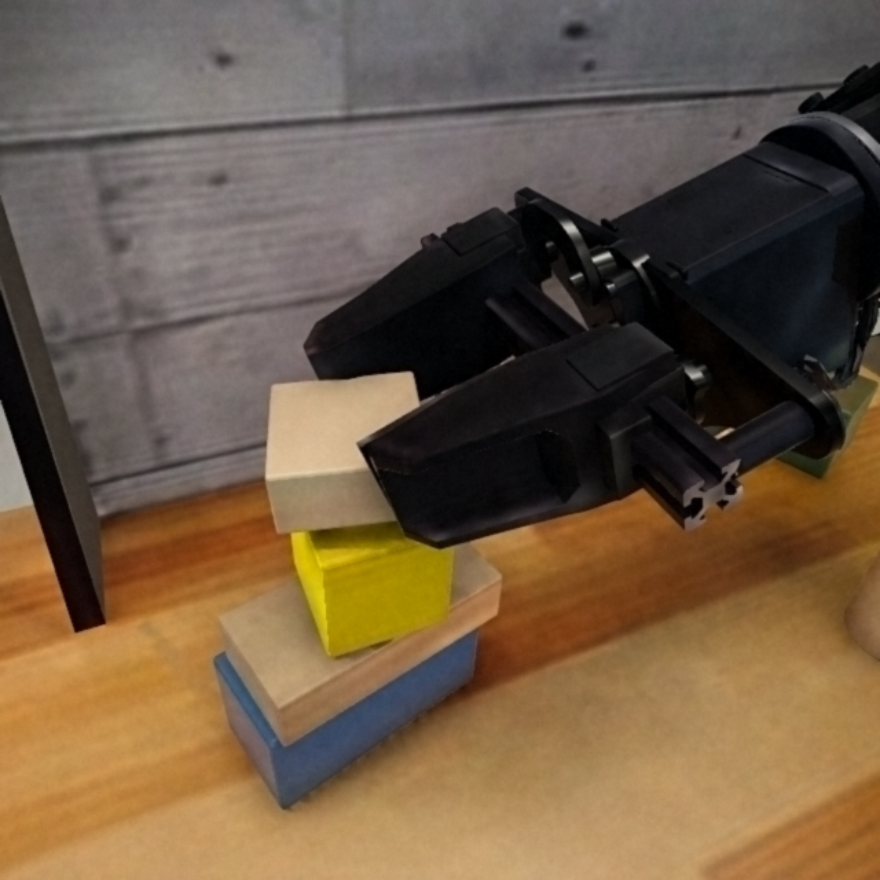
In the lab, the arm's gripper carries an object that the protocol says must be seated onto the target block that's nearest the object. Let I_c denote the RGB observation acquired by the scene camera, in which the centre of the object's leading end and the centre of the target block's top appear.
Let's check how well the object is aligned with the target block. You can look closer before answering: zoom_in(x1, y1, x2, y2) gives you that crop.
zoom_in(240, 330, 550, 640)
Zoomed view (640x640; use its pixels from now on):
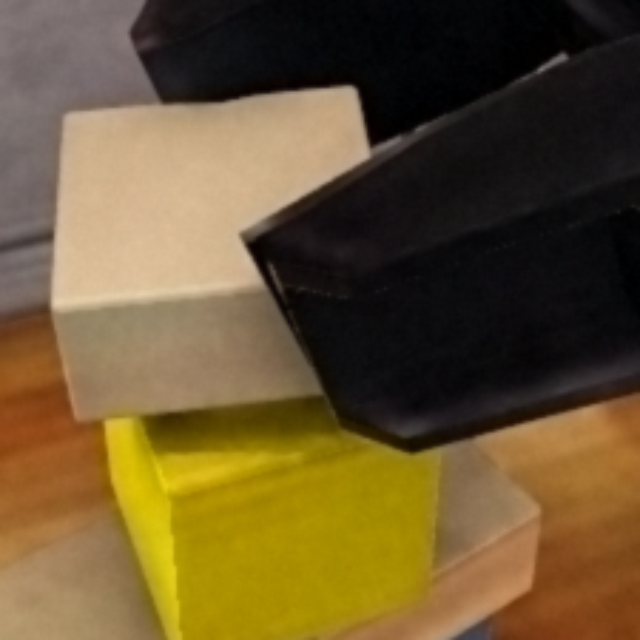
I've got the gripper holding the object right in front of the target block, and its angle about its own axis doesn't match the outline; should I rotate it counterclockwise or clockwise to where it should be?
Rotate it 15.0° counterclockwise.
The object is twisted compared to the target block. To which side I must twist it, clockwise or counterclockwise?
Counterclockwise
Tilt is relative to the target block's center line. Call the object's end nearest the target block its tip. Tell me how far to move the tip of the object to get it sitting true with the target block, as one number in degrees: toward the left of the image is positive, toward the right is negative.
3.4°
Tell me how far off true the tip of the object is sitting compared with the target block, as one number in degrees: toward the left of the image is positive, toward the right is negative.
-3.4°
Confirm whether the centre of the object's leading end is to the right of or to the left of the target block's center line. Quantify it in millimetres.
Left, 2.6 mm
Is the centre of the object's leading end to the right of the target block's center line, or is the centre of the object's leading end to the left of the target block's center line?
Left
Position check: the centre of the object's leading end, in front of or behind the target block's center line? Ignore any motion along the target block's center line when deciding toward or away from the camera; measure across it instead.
Behind
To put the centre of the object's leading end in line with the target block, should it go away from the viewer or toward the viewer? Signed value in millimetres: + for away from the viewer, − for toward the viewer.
-1.0
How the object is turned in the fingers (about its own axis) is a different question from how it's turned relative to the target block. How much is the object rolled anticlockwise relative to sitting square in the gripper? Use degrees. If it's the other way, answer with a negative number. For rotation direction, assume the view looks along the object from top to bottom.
-14.4
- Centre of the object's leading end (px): (231, 301)
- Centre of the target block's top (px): (259, 348)
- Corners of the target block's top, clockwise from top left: (85, 290), (338, 232), (448, 412), (164, 491)
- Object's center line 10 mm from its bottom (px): (221, 219)
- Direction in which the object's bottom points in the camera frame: [0.02, 0.79, 0.62]
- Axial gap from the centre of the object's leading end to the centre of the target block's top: 5.5 mm
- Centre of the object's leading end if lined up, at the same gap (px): (258, 306)
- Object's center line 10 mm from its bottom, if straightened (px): (227, 219)
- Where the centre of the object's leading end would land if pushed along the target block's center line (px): (233, 343)
